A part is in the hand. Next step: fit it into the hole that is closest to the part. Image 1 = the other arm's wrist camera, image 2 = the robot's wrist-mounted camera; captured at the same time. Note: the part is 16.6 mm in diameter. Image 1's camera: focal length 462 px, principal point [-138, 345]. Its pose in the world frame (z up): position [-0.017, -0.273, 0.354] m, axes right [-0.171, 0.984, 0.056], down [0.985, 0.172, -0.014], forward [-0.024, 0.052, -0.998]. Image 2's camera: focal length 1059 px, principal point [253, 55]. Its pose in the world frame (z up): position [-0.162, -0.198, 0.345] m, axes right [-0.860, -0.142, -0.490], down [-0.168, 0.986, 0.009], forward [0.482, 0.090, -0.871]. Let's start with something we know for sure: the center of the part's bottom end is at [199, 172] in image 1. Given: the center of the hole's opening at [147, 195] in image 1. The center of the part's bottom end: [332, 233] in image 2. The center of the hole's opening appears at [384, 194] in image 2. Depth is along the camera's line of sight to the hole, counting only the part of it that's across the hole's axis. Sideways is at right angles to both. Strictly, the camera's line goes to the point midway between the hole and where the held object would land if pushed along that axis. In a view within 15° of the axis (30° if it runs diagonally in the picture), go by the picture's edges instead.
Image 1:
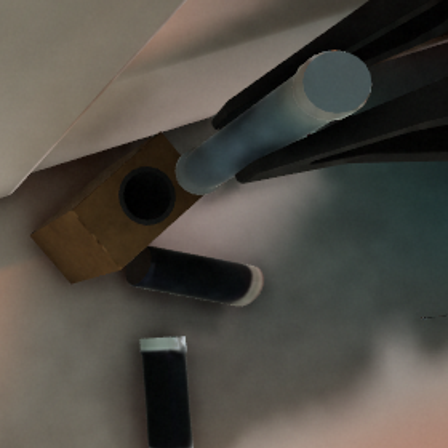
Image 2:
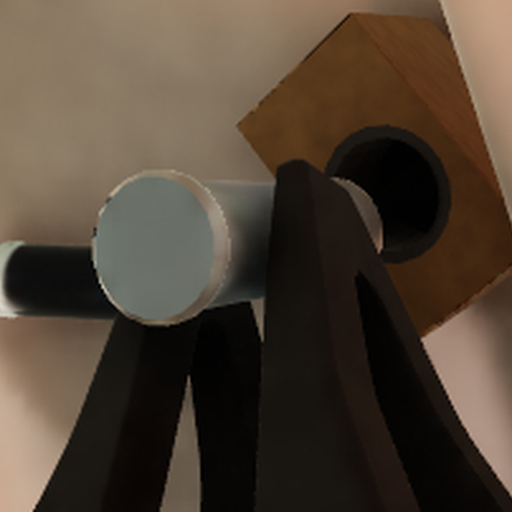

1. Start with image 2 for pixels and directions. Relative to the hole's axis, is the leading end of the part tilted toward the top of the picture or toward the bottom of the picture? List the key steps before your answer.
Leading end at [332, 233]
50 mm back along its center line: [153, 247]
If it were straight, that would be at [136, 304]
The difference has a component of 48.3 px toward the top of the picture
At about 9.31 px/mm, that's 48.3 / 9.31 = 5.2 mm
Its rear end leans asin(5.2 / 50) = 6° that way, so its leading end points toward the bottom of the picture
Final answer: down
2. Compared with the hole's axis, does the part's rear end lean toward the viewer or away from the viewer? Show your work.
If it were straight, the part would be seen about 27° from end-on
It's seen about 23° from end-on
Its rear end leans 27 - 23 = 4° toward the viewer, so its leading end points away from the viewer
Final answer: toward
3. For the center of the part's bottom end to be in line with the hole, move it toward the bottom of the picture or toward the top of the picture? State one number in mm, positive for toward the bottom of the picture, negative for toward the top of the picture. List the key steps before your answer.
Leading end at [332, 233], hole at [384, 194]
Gap along the axis ≈ 22.5 mm
Pushed straight in, it lands at [388, 212]
Its miss has a component of 18.8 px toward the bottom of the picture
Scale that way ≈ 6.01 px/mm
Offset = 18.8 / 6.01 = 3.1 mm
Final answer: -3.1
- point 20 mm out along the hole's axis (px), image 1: [185, 176]
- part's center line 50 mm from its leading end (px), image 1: [335, 82]
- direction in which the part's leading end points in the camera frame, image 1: [0.07, 0.05, 1.00]
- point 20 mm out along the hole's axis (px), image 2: [334, 210]
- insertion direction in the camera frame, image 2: [0.49, -0.01, 0.87]
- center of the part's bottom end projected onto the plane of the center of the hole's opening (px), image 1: [154, 194]
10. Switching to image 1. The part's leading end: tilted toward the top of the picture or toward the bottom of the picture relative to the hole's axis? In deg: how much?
down, 5°
